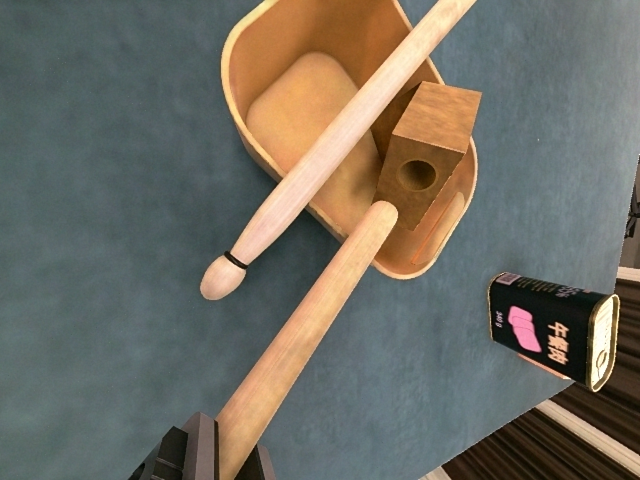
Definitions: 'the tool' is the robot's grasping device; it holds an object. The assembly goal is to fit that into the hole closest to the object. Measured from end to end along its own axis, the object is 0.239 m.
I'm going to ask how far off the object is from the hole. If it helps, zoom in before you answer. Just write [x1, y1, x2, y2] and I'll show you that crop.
[330, 120, 540, 330]
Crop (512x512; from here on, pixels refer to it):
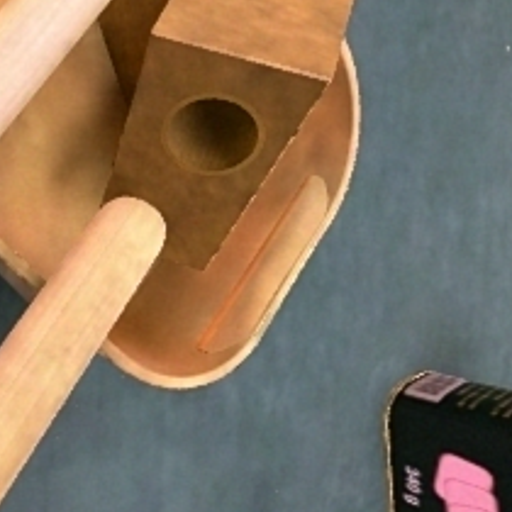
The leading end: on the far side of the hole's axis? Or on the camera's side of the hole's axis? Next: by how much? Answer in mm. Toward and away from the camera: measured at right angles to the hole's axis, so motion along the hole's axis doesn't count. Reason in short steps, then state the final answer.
Leading end at (137, 217), hole at (210, 137)
Gap along the axis ≈ 13.0 mm
Pushed straight in, it lands at (155, 179)
Its miss has a component of 56.8 px away from the camera
Scale that way ≈ 3.73 px/mm
Offset = 56.8 / 3.73 = 15.2 mm
Answer: far side, 15.2 mm
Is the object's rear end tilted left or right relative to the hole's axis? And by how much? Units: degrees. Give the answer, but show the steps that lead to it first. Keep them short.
Leading end at (137, 217)
30 mm back along its center line: (70, 316)
If it were straight, that would be at (87, 325)
The difference has a component of 19.1 px left
At about 5.23 px/mm, that's 19.1 / 5.23 = 3.7 mm
Its rear end leans asin(3.7 / 30) = 7° that way, so its leading end points right
Answer: left, 7 deg
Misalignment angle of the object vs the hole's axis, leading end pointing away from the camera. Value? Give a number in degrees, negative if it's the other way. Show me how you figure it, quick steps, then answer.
Leading end at (137, 217)
30 mm back along its center line: (70, 316)
If it were straight, that would be at (87, 325)
The difference has a component of 0.5 px towards the camera
At about 2.54 px/mm, that's 0.5 / 2.54 = 0.2 mm
Its rear end leans asin(0.2 / 30) = 0° that way
Answer: 0
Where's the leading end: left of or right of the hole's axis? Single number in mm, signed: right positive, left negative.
-6.9
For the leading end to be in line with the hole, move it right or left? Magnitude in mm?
right, 6.9 mm
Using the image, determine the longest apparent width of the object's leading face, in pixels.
64 px
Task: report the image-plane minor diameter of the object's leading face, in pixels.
43 px
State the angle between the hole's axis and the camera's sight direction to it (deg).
38 deg
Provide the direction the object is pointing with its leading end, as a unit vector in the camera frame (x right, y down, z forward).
[0.57, -0.70, 0.42]
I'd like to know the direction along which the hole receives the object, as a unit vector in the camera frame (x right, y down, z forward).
[0.47, -0.76, 0.45]
